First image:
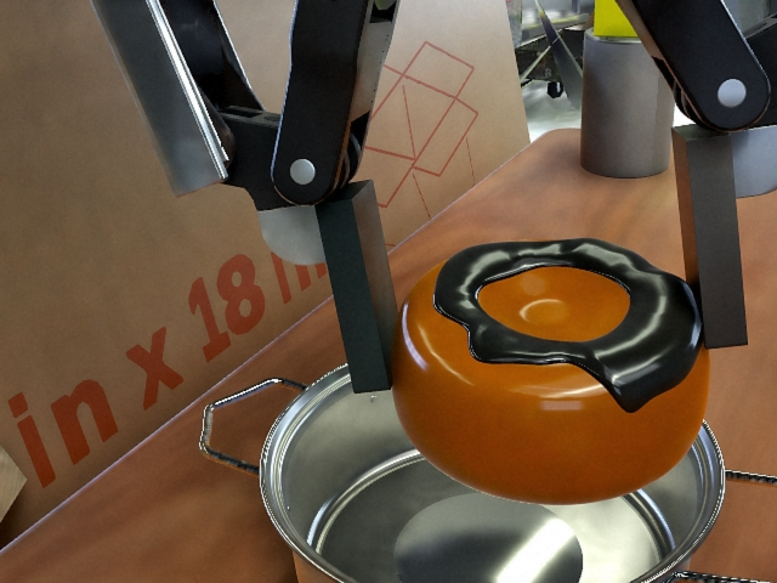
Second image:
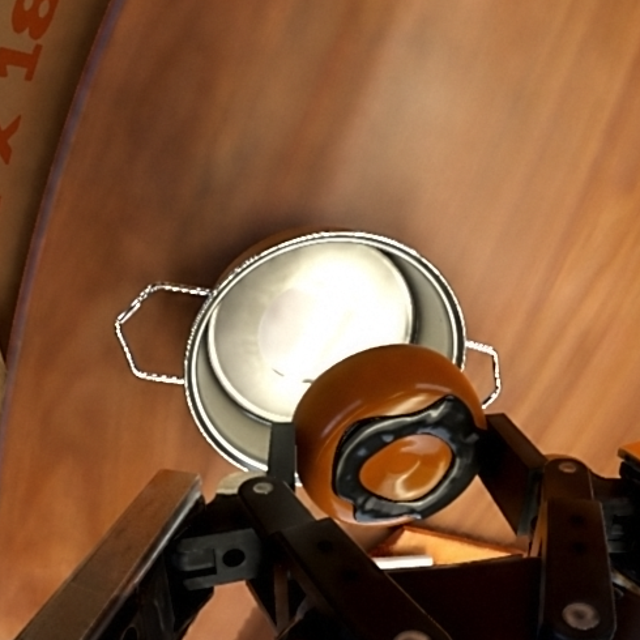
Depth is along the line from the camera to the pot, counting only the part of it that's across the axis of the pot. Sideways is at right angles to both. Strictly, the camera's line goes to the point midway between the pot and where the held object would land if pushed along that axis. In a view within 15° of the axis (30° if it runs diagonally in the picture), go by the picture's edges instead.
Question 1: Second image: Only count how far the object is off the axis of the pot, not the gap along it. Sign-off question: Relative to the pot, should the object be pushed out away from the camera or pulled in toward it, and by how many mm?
In toward the camera, 13 mm

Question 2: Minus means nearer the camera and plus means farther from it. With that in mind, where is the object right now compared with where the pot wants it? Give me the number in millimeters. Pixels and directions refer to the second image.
+13 mm

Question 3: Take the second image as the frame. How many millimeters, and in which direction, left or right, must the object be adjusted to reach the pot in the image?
8 mm, left

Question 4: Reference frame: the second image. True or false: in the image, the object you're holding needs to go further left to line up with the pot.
True

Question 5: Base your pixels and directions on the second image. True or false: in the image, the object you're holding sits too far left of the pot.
False

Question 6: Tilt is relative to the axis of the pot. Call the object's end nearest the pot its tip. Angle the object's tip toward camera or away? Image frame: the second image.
away

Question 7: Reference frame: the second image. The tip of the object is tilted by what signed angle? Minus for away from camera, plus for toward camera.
+4.1°
